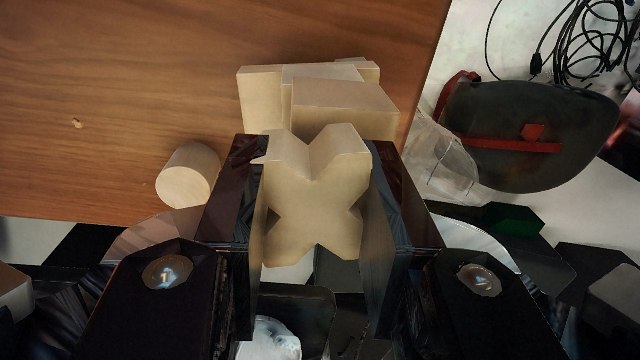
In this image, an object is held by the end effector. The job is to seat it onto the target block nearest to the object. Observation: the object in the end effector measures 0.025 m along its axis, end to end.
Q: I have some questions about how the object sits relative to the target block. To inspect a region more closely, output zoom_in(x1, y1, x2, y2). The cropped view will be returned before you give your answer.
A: zoom_in(130, 30, 430, 330)
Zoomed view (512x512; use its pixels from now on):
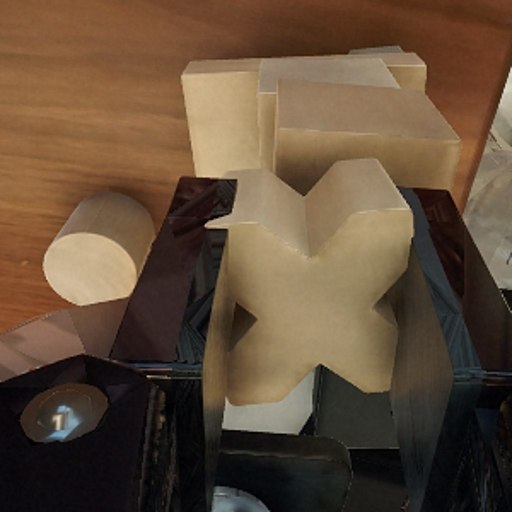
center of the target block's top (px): (360, 217)
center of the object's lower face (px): (307, 238)
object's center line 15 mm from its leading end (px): (311, 278)
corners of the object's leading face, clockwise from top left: (221, 171), (379, 156), (385, 299), (242, 313)
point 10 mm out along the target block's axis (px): (368, 248)
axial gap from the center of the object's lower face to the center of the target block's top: 5 mm
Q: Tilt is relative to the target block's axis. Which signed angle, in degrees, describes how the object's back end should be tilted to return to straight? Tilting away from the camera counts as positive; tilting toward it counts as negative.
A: +9°
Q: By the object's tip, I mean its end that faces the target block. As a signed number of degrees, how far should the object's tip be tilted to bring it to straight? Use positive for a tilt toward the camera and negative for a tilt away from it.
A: +9°
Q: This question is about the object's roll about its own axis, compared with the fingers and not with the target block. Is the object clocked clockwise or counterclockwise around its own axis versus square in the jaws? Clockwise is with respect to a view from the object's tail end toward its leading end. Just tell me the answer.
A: counterclockwise
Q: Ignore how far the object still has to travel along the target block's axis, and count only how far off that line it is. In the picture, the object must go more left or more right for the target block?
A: More right
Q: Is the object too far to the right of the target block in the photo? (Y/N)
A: N
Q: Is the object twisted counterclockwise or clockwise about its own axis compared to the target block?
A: counterclockwise
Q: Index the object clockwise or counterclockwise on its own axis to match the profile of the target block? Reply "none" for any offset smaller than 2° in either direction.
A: clockwise
